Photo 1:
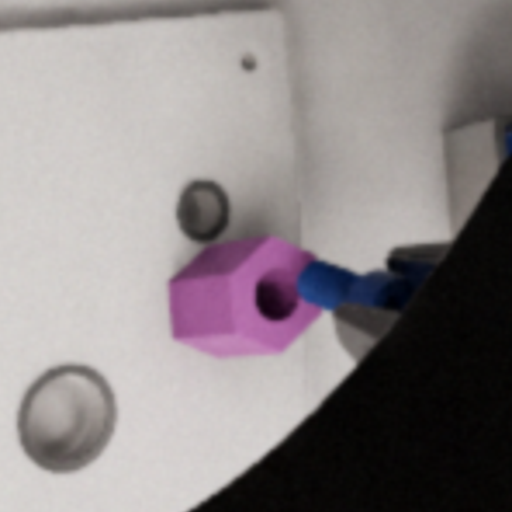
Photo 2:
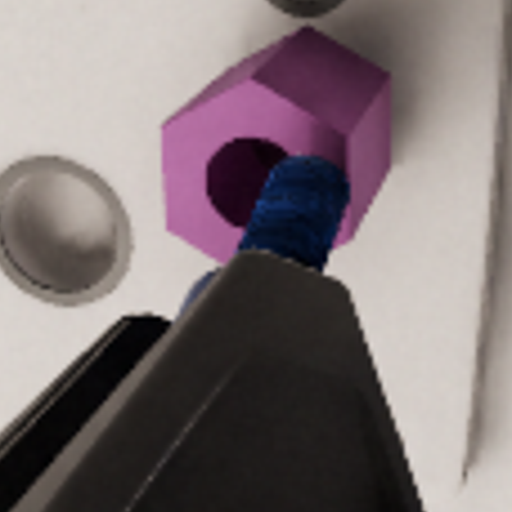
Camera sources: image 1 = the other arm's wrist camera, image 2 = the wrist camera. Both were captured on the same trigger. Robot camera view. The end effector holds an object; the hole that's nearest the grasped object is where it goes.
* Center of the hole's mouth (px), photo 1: (277, 294)
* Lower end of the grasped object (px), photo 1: (313, 280)
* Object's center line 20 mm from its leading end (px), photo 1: (370, 303)
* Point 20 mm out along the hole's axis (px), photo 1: (334, 286)
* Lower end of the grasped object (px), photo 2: (310, 185)
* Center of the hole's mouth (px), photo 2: (253, 185)
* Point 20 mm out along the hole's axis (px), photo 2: (193, 257)
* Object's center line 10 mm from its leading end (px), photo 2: (285, 247)
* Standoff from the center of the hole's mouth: 2.7 mm
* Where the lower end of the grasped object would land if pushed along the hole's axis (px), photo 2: (316, 177)
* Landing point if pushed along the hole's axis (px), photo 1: (305, 281)

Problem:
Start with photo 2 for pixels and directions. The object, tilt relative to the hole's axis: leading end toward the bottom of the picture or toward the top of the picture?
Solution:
Up

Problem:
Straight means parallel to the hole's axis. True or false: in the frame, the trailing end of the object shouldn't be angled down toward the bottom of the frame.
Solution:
True

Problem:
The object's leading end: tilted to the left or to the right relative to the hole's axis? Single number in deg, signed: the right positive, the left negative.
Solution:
0

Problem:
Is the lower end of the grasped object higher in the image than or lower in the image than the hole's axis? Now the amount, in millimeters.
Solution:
Higher, 1.5 mm

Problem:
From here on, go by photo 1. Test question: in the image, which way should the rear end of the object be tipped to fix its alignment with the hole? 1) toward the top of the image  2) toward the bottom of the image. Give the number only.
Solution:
1

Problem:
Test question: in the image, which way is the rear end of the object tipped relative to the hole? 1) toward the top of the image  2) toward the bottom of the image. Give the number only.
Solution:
2
